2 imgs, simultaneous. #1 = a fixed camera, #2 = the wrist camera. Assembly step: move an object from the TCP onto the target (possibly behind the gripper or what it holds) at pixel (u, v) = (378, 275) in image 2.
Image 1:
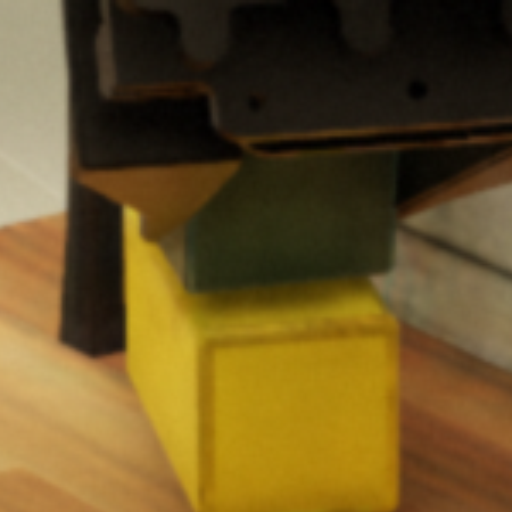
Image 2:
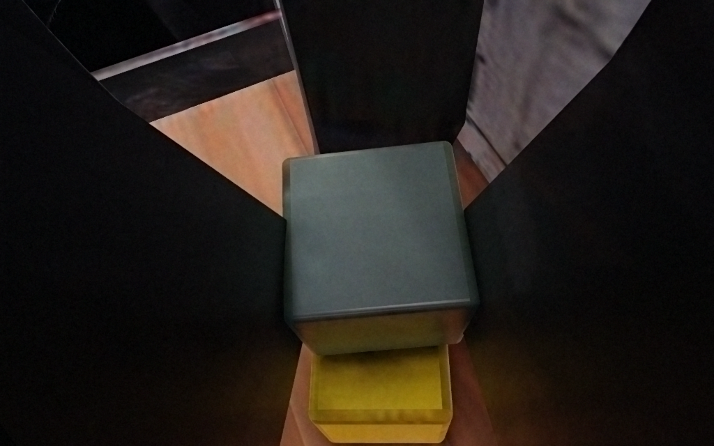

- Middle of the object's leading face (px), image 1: (262, 242)
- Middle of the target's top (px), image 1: (256, 251)
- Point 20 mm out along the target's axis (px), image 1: (256, 114)
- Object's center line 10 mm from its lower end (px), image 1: (264, 177)
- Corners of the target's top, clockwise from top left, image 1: (123, 189), (310, 175), (399, 317), (198, 332)
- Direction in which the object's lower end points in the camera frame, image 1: [0.00, 0.87, 0.49]
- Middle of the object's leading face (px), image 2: (379, 280)
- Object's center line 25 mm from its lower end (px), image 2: (373, 234)
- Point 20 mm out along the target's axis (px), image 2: (372, 229)
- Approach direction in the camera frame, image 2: [0.09, 0.50, 0.86]
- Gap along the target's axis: 2.0 mm
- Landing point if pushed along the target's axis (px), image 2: (380, 284)
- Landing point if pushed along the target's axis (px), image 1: (262, 256)
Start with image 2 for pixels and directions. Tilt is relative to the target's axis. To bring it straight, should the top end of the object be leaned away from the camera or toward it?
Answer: Lean it 6 degrees away from the camera.
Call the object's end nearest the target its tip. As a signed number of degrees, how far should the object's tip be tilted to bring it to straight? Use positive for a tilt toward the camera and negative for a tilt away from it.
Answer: +6°
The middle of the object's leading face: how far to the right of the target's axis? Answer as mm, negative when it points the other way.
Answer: 0.2
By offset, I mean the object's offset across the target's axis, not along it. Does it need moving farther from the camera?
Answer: Yes.
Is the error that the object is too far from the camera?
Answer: No
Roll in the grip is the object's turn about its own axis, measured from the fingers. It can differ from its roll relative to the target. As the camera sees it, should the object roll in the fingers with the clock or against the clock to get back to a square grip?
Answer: with the clock
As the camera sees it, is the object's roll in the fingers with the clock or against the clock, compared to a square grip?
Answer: against the clock
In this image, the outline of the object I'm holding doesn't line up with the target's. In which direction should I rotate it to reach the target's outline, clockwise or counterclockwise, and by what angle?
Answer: Clockwise, 5°.
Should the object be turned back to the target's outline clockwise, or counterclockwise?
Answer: clockwise
